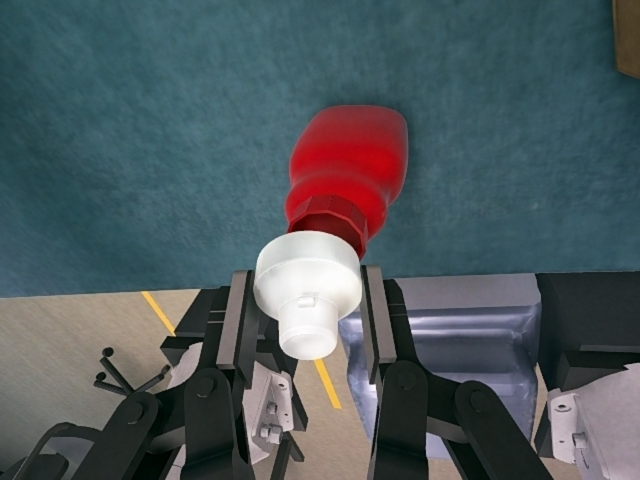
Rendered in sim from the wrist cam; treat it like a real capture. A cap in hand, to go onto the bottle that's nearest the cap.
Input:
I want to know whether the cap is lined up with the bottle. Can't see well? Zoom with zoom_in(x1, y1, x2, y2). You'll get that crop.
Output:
zoom_in(230, 160, 440, 370)
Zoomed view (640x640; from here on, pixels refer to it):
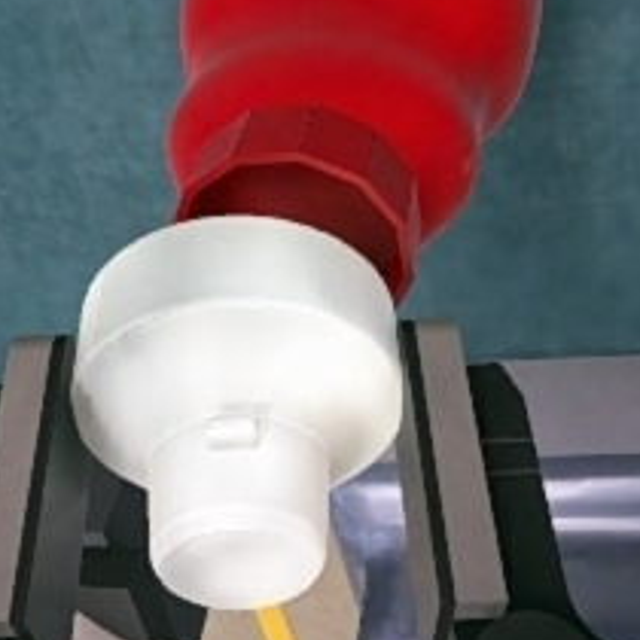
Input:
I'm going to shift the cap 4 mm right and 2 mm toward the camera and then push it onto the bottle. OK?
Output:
Not yet. Swing the cap's rear end 13 degrees left and 4 degrees toward the camera, pivoting on its leading end. Then make that move, and push it straight on.
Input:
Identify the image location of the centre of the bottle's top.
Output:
[289, 258]
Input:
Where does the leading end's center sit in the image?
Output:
[239, 326]
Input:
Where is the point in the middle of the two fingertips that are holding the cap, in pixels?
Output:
[239, 402]
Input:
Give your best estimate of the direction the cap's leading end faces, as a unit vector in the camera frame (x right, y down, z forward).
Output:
[-0.02, -0.70, 0.72]
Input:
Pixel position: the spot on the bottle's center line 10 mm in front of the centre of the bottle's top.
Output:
[276, 302]
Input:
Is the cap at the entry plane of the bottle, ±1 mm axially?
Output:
No
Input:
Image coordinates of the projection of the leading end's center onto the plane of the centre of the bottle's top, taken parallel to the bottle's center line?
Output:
[260, 262]
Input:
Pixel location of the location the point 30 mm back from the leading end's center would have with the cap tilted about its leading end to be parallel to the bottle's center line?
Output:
[181, 502]
